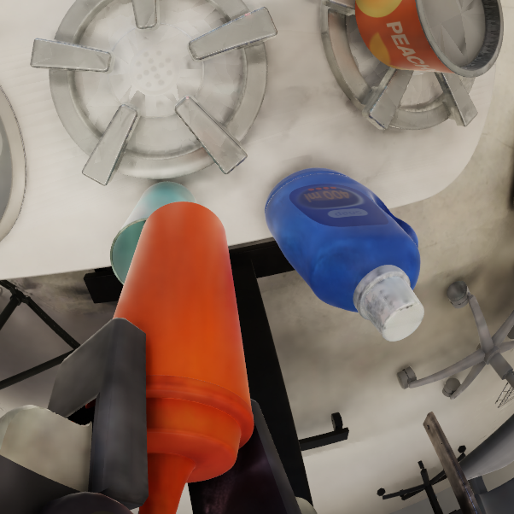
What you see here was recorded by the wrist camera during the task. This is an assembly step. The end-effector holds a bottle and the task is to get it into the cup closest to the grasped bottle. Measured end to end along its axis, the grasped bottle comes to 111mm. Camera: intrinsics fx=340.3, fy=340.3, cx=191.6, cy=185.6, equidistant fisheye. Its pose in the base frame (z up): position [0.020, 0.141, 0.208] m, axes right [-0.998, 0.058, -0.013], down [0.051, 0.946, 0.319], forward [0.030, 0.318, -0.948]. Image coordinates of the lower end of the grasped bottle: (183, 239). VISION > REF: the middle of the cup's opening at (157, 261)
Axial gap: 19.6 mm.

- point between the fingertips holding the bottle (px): (164, 387)
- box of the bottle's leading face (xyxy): [142, 200, 226, 274]
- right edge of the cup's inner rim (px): (202, 268)
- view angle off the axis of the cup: 32°
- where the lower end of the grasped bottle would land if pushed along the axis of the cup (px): (185, 219)
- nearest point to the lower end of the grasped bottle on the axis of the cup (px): (152, 284)

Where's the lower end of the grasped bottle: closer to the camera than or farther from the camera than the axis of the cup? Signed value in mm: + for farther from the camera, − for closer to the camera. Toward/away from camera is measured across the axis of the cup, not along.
-24.4

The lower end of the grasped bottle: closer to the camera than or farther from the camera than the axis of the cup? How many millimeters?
closer, 24.4 mm

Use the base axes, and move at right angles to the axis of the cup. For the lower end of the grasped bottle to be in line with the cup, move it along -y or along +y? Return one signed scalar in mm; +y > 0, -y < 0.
+21.7

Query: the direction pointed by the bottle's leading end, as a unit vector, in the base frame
[-0.01, -0.02, -1.00]

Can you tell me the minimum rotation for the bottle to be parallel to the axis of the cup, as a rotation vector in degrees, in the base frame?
[1, 0, 0]

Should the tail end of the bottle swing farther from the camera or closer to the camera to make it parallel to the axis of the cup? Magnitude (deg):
closer, 1°

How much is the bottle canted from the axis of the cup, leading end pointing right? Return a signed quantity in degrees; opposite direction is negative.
0

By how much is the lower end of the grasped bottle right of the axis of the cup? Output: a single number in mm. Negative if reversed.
+10.2

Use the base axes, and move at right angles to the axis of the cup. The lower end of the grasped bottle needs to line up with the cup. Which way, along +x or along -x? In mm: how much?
+x, 15.1 mm
